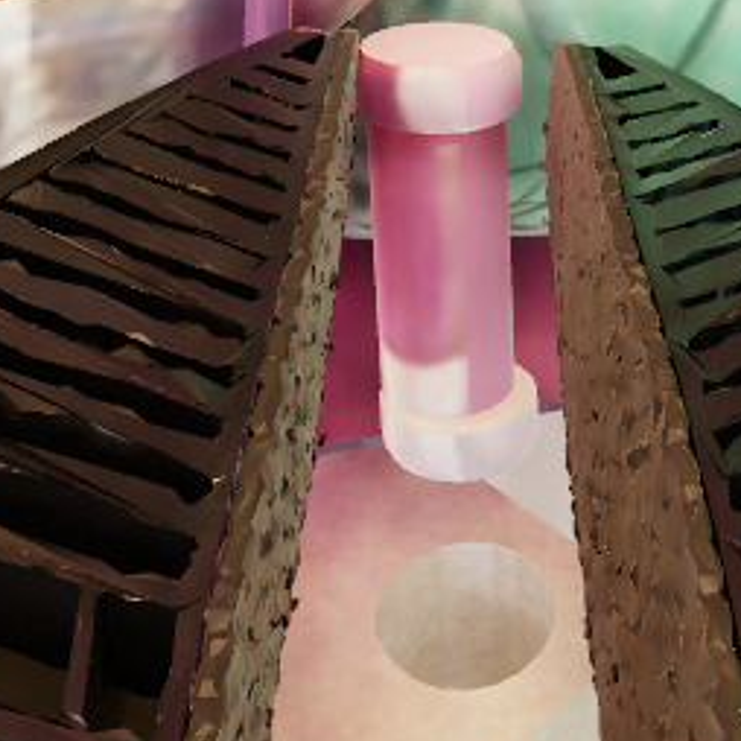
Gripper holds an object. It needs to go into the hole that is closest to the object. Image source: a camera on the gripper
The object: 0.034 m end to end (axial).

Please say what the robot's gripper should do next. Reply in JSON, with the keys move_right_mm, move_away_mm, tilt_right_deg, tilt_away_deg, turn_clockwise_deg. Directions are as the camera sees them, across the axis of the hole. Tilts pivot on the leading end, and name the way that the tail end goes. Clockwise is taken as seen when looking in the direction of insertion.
{"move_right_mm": -0.1, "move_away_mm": -0.4, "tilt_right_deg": -1, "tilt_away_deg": -14, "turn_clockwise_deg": 0}
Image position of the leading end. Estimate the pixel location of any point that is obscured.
[460, 442]
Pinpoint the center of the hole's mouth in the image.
[465, 612]
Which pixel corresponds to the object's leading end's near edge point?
[462, 487]
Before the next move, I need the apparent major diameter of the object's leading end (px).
155
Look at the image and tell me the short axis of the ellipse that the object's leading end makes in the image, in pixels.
85
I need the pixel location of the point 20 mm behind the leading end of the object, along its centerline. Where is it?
[459, 212]
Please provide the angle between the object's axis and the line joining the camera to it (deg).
58
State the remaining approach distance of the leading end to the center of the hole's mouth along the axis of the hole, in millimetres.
19.5 mm
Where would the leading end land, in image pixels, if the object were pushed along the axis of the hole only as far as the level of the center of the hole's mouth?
[466, 608]
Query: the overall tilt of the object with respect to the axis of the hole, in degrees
14
